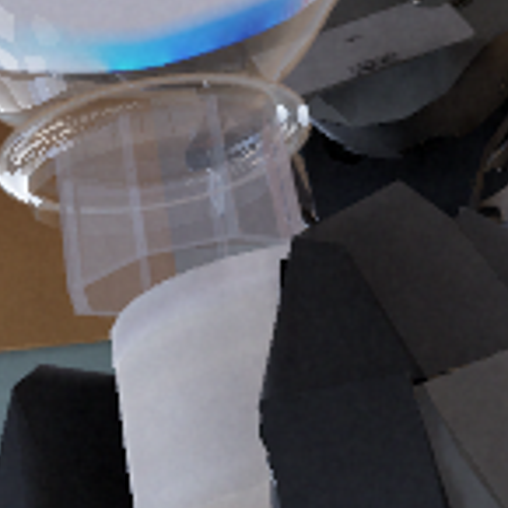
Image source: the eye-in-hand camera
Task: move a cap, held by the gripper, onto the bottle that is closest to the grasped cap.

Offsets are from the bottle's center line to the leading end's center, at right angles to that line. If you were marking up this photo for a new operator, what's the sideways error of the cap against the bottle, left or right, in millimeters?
Right, 6.8 mm
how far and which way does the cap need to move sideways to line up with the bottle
6.8 mm left
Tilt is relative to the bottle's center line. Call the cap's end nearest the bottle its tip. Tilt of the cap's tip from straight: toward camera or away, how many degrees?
Away, 4°
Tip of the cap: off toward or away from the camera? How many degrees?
Away, 4°
